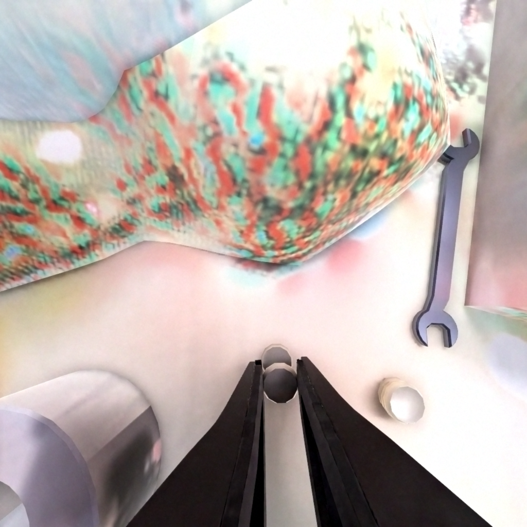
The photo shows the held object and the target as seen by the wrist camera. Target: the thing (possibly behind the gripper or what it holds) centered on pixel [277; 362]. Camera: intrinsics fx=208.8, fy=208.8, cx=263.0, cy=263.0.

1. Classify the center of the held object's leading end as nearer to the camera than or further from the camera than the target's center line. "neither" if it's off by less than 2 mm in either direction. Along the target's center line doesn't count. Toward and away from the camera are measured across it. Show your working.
Leading end at [279, 380], target at [277, 362]
Gap along the axis ≈ 8.6 mm
Pushed straight on, it lands at [278, 373]
Its miss has a component of 11.9 px further from the camera
Scale that way ≈ 2.21 px/mm
Offset = 11.9 / 2.21 = 5.4 mm
Answer: Further
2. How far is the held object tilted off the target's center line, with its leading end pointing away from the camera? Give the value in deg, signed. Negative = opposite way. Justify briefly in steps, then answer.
If it were straight, the held object would be seen about 19° from end-on
It's seen about 25° from end-on
Its tail end leans 25 - 19 = 6° further from the camera, so its leading end points nearer to the camera
Answer: -6
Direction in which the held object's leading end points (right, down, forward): [0.03, 0.07, 1.00]
